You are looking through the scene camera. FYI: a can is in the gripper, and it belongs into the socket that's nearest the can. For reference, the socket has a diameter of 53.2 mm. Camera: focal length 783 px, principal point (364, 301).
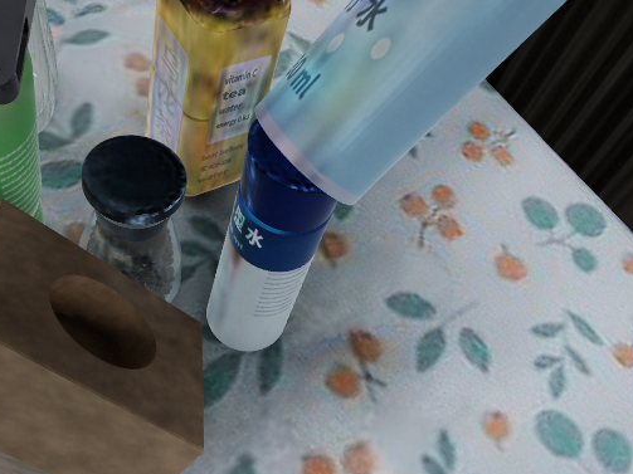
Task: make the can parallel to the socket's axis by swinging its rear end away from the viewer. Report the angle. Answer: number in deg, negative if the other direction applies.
0
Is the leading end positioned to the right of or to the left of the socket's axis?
right
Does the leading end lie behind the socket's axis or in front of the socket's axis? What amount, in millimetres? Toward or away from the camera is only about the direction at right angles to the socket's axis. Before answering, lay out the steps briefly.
Leading end at (306, 155), socket at (105, 321)
Gap along the axis ≈ 117.7 mm
Pushed straight in, it lands at (115, 355)
Its miss has a component of 20.1 px toward the viewer
Scale that way ≈ 1.27 px/mm
Offset = 20.1 / 1.27 = 15.8 mm
Answer: 15.8 mm in front
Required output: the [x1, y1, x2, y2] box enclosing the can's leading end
[254, 105, 355, 205]
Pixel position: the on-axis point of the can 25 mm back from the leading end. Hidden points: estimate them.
(353, 107)
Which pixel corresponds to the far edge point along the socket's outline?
(126, 299)
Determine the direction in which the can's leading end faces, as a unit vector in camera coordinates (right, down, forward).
[-0.70, 0.65, 0.29]
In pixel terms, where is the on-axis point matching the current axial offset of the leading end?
(287, 124)
